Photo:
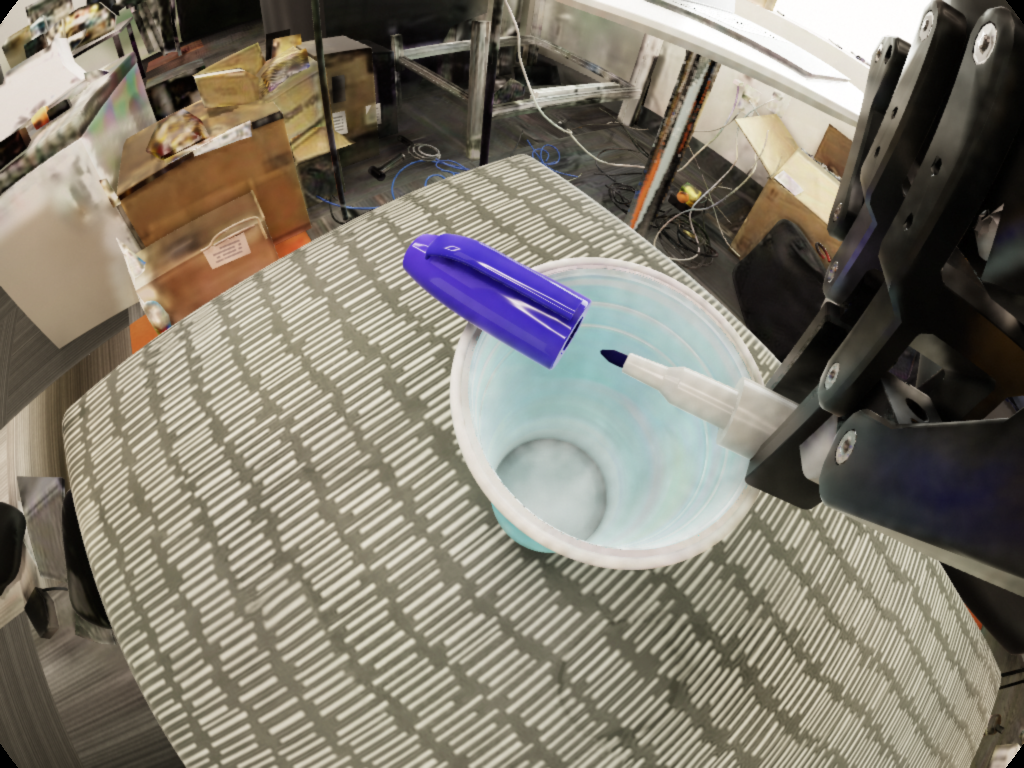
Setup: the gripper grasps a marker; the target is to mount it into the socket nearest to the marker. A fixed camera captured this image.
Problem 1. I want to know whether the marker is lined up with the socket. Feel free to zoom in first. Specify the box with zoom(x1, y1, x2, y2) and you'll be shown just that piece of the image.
zoom(520, 250, 720, 450)
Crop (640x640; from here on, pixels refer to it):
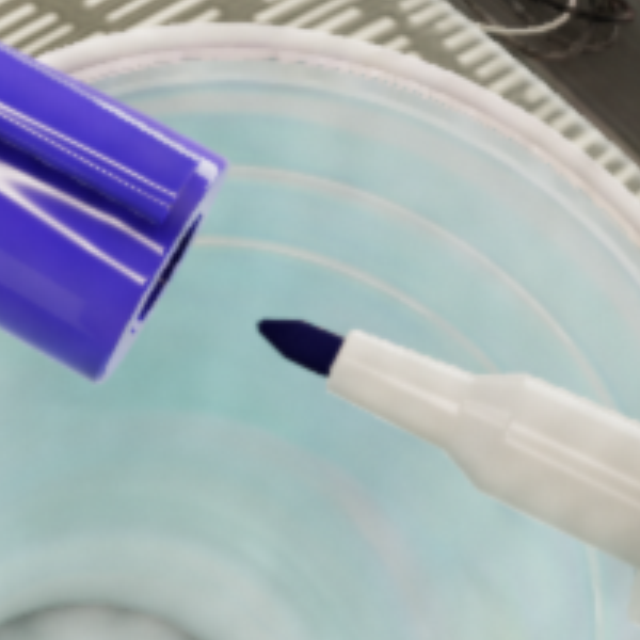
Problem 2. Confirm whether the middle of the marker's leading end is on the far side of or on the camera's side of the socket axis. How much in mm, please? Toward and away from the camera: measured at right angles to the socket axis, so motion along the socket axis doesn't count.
Can't tell exactly from this view: probably between 6.0 mm to the camera's side and 8.0 mm to the far side. A closer look or another angle would help.
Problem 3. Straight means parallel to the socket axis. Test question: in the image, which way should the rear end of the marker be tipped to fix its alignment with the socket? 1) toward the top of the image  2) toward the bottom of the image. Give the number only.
2
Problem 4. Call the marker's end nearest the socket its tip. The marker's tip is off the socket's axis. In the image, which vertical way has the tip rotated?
Down
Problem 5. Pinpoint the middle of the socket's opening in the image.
(166, 270)
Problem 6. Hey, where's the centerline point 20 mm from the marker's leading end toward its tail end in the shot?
(475, 419)
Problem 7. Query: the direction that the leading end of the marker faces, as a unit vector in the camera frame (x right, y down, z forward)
[-0.87, -0.40, 0.29]
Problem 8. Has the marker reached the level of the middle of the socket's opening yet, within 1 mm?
no
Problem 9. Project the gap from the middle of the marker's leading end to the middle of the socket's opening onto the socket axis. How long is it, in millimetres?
8.3 mm
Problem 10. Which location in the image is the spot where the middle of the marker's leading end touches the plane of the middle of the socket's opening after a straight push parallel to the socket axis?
(169, 274)
